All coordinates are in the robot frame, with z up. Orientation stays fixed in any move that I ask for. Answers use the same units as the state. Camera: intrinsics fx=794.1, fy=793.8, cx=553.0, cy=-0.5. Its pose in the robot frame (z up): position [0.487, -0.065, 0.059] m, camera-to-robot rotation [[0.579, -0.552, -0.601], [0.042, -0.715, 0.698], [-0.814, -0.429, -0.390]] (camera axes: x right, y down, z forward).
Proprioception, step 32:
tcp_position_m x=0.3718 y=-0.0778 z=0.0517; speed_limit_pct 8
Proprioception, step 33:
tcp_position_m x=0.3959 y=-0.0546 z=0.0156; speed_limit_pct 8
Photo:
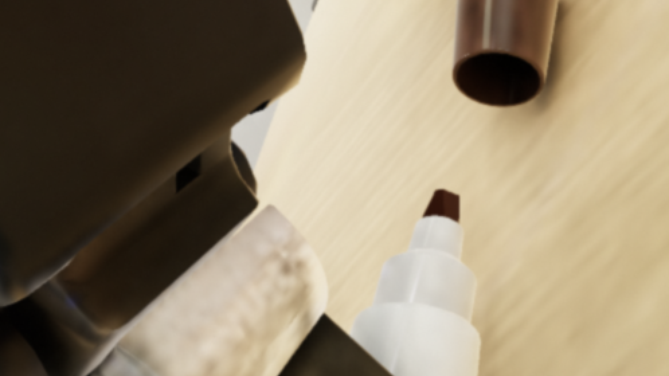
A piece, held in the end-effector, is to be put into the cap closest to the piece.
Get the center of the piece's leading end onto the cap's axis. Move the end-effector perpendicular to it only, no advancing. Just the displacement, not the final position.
x=0.0002 y=0.0000 z=-0.0057
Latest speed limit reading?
8%
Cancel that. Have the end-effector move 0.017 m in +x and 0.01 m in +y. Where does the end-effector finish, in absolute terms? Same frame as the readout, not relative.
x=0.4129 y=-0.0446 z=0.0156
